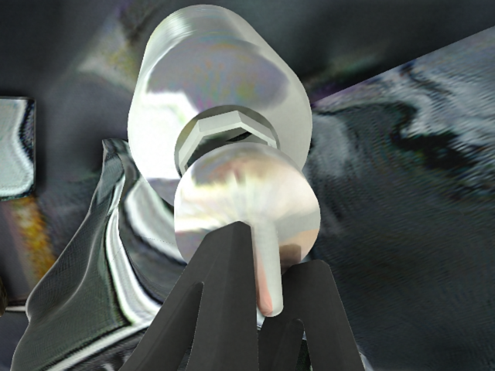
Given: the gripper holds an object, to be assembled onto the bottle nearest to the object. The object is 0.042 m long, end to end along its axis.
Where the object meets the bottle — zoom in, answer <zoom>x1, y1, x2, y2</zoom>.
<zoom>80, 71, 380, 371</zoom>
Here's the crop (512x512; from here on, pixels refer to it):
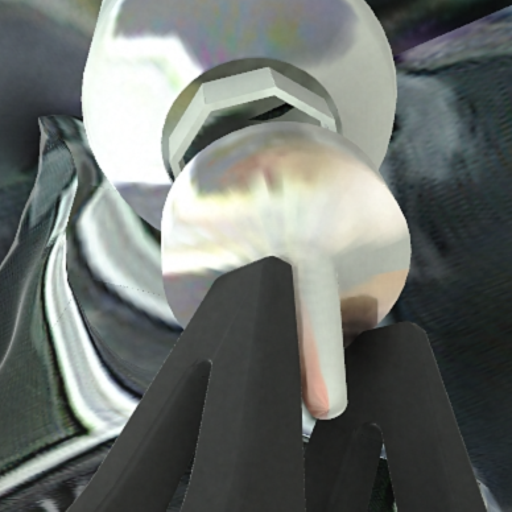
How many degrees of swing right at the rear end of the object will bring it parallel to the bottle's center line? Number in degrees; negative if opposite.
-0.5
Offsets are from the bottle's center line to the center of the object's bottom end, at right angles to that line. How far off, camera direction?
2.8 mm too far from the camera.
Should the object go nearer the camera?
Yes
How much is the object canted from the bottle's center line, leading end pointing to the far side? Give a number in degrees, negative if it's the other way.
0.0
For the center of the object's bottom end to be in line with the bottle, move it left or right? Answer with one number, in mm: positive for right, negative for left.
-0.5
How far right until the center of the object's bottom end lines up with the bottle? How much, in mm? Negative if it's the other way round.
-0.5
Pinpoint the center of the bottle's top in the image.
(260, 171)
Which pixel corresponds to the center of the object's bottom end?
(276, 225)
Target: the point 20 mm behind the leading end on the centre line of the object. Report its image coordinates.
(297, 298)
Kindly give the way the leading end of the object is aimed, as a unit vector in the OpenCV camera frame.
[-0.16, -0.48, 0.87]
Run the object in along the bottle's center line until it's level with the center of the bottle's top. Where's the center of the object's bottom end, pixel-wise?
(266, 184)
